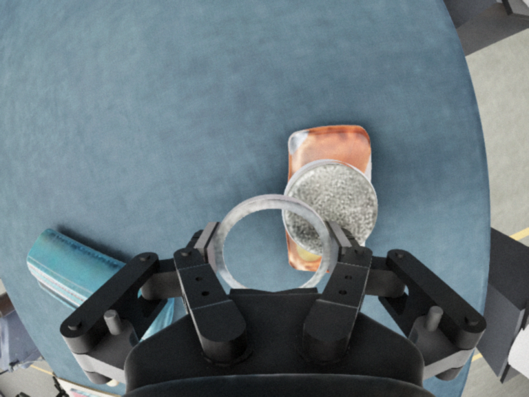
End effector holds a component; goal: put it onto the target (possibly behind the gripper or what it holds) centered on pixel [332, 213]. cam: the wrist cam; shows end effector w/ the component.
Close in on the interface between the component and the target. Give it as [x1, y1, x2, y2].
[110, 80, 410, 380]
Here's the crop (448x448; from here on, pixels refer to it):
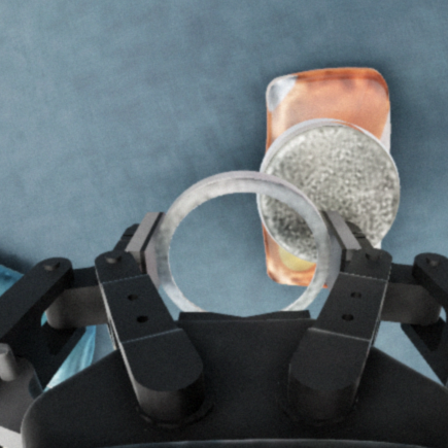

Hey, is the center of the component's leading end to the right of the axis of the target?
No

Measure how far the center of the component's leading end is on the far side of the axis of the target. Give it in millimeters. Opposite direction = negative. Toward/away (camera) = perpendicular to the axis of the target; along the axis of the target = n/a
13.1

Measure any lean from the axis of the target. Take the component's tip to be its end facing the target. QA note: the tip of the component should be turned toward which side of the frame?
Right

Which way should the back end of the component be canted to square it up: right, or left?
It should be canted left.

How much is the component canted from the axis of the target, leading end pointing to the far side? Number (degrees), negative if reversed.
-5.8

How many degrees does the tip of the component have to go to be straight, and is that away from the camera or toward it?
5.8°, away from the camera
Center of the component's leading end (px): [242, 252]
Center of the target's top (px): [331, 199]
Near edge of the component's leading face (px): [231, 171]
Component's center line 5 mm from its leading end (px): [243, 259]
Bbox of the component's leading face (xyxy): [158, 170, 326, 320]
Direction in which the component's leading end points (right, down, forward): [0.02, -0.29, 0.96]
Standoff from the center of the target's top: 13.6 mm
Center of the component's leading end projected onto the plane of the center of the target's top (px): [245, 239]
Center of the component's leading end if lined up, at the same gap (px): [336, 209]
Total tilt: 7.4 degrees
